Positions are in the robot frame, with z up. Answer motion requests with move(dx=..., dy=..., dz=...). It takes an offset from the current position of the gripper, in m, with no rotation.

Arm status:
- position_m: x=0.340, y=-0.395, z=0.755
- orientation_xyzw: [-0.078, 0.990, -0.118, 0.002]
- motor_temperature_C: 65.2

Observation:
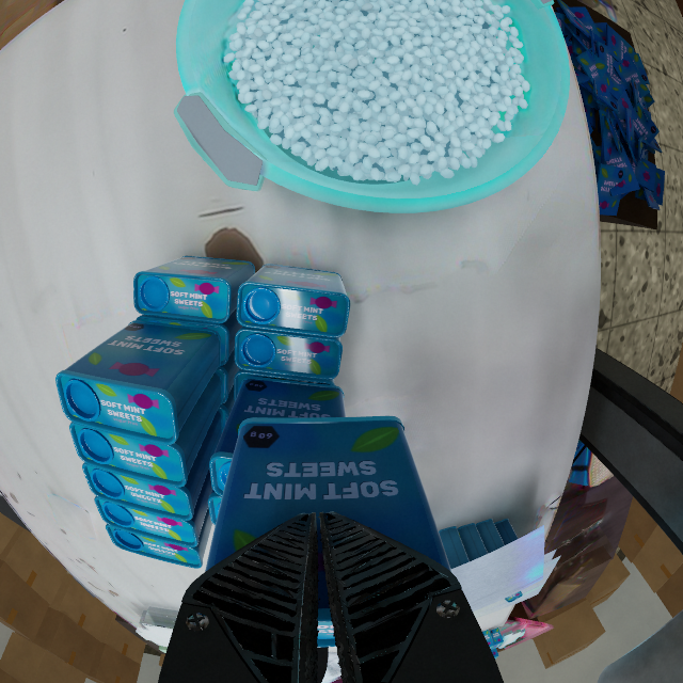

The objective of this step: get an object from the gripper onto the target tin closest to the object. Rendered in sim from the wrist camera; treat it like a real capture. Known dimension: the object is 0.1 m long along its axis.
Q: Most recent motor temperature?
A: 65.2 C
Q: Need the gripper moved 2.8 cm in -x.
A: move(dx=-0.028, dy=0.000, dz=0.000)
